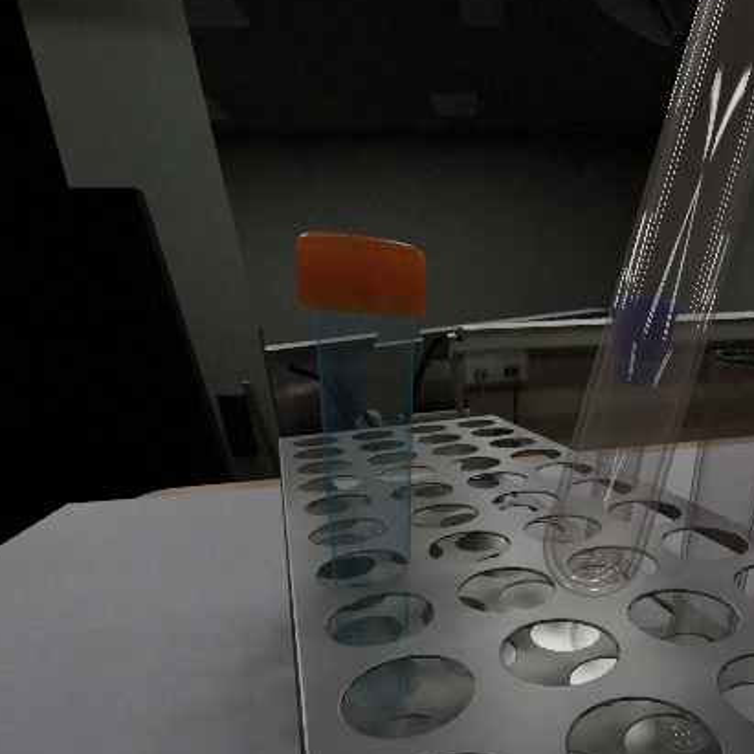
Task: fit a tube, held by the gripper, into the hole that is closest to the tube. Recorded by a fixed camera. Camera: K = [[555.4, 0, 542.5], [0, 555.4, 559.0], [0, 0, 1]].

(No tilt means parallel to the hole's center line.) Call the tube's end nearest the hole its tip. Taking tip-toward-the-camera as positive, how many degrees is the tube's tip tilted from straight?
24 degrees
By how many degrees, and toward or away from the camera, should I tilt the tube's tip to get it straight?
24 degrees, away from the camera.
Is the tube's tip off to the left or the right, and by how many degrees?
The left, 17°
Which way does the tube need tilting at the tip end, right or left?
Right
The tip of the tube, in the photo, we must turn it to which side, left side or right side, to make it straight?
right
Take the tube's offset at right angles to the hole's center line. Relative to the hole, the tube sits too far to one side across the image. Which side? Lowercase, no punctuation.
right
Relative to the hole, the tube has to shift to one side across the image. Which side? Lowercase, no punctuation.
left
